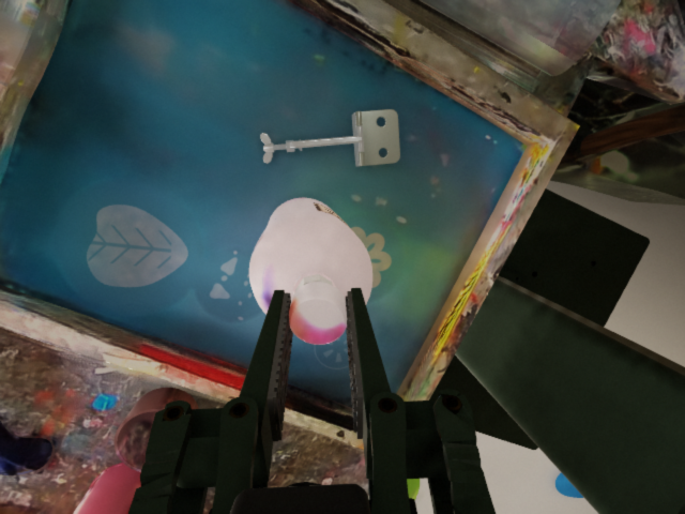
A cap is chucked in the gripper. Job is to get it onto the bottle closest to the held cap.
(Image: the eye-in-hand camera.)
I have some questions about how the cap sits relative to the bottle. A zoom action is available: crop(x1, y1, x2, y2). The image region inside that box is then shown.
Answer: crop(260, 260, 370, 370)
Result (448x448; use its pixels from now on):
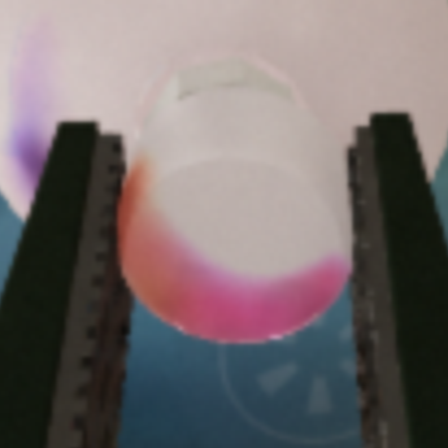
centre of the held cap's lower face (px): (238, 186)
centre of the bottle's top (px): (230, 160)
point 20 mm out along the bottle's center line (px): (241, 210)
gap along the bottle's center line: 17.4 mm
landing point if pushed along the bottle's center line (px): (229, 144)

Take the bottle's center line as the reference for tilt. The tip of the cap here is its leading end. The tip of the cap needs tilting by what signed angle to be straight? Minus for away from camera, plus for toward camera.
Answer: -7°

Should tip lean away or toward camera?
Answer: away

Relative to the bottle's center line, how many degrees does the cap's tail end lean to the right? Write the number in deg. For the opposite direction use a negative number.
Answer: -7

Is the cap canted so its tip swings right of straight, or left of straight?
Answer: Right
